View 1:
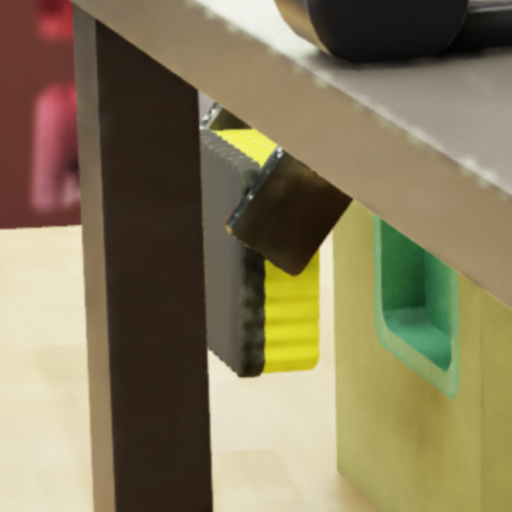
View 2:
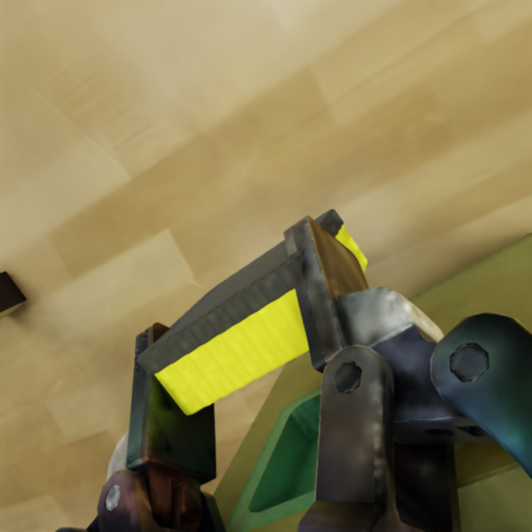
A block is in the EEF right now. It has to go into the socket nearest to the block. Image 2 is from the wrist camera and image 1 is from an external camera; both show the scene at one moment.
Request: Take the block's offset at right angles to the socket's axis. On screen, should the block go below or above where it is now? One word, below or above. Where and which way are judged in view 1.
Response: below

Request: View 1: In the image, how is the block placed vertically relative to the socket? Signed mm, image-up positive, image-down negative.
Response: +2.5 mm

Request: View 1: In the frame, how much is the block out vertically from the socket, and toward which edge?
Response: 2.5 mm, toward the top edge

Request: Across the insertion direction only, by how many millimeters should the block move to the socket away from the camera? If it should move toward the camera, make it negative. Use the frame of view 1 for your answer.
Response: -1.1 mm

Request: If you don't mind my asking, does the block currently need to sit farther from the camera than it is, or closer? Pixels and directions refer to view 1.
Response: closer

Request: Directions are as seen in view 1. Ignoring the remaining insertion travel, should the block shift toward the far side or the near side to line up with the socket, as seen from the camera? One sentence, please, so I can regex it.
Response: It should shift toward the near side.
